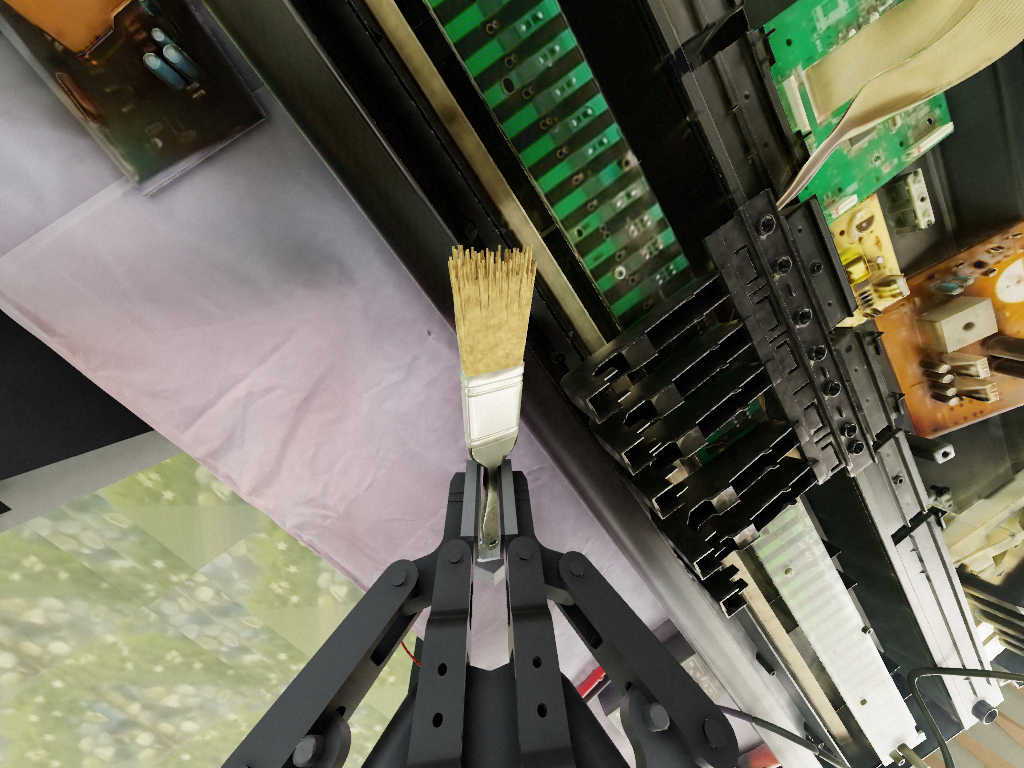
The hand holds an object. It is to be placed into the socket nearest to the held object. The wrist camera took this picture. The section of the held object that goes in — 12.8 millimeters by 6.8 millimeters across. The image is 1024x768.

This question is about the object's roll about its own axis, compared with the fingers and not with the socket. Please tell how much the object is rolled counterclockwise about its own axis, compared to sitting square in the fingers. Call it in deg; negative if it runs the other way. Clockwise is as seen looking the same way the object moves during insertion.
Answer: +22

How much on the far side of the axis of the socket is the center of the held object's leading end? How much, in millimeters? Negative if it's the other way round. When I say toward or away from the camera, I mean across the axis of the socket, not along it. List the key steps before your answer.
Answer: Leading end at (491, 545), socket at (491, 549)
Gap along the axis ≈ 0.8 mm
Pushed straight in, it lands at (491, 546)
Its miss has a component of 3.7 px farther from the camera
Scale that way ≈ 1.62 px/mm
Offset = 3.7 / 1.62 = 2.3 mm
Answer: +2.3

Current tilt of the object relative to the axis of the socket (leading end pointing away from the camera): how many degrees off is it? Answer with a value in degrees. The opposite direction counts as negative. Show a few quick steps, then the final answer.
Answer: If it were straight, the object would be seen about 22° from end-on
It's seen about 23° from end-on
Its back end leans 23 - 22 = 1° farther from the camera, so its leading end points closer to the camera
Answer: -1

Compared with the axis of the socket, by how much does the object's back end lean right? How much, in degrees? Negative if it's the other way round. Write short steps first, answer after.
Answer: Leading end at (491, 545)
50 mm back along its center line: (491, 504)
If it were straight, that would be at (489, 506)
The difference has a component of 1.8 px right
At about 1.83 px/mm, that's 1.8 / 1.83 = 1.0 mm
Its back end leans asin(1.0 / 50) = 1° that way, so its leading end points left
Answer: +1

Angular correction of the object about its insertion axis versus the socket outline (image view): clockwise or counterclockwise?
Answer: clockwise

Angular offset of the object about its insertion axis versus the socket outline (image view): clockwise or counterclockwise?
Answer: counterclockwise
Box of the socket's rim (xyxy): [478, 539, 504, 560]
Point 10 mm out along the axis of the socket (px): (491, 543)
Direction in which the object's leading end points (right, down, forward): [-0.04, 0.78, 0.62]
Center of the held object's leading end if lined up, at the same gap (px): (491, 549)
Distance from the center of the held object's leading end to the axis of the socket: 2.3 mm
